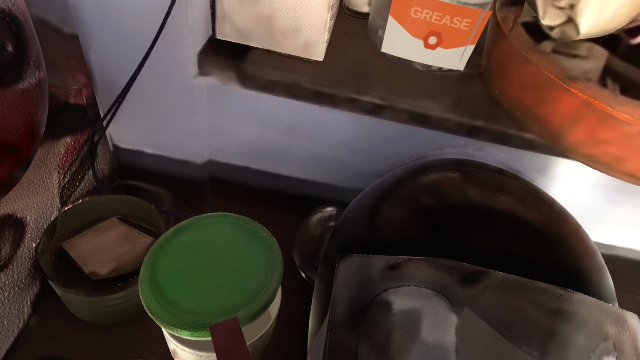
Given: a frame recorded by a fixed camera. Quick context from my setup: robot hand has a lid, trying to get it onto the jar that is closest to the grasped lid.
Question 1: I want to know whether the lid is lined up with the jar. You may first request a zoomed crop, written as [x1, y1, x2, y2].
[110, 90, 380, 360]
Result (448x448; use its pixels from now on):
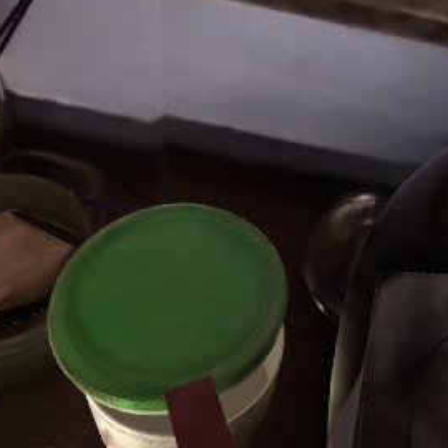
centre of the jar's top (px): (183, 334)
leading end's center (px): (173, 304)
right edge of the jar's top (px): (284, 324)
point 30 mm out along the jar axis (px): (182, 307)
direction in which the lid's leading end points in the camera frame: [-0.05, 0.69, 0.72]
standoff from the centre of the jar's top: 24.6 mm
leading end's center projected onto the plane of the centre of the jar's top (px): (174, 327)
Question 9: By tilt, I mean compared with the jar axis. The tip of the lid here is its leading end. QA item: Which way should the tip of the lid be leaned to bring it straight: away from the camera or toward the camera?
The tip should be leaned 2° away from the camera.
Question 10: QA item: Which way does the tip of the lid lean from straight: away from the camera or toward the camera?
The tip leans 2° toward the camera.
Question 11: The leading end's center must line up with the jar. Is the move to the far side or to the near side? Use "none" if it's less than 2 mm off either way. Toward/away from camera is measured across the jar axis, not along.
near side
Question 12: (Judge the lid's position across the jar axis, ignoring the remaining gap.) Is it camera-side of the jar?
No.
